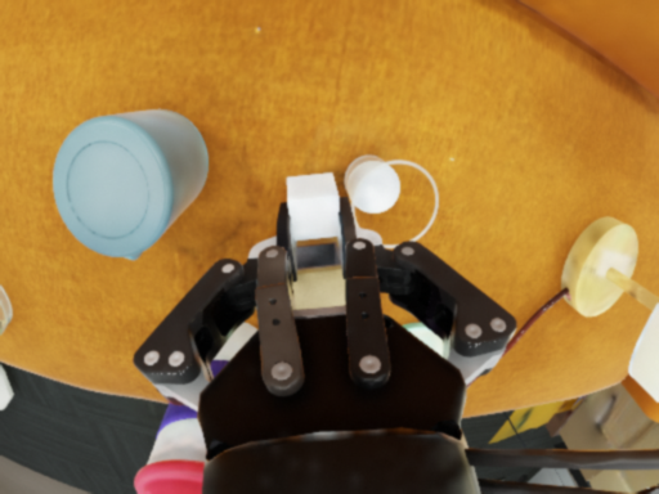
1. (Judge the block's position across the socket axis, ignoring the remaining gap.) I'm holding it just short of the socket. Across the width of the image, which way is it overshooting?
To the right.
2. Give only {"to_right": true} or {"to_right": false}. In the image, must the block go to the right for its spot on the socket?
{"to_right": false}
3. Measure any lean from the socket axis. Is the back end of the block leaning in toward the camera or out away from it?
toward
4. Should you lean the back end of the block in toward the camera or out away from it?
away
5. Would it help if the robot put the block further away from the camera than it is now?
Yes
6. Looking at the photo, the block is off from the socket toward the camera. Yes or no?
Yes
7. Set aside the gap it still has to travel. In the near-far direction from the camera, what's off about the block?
It's too near the camera.
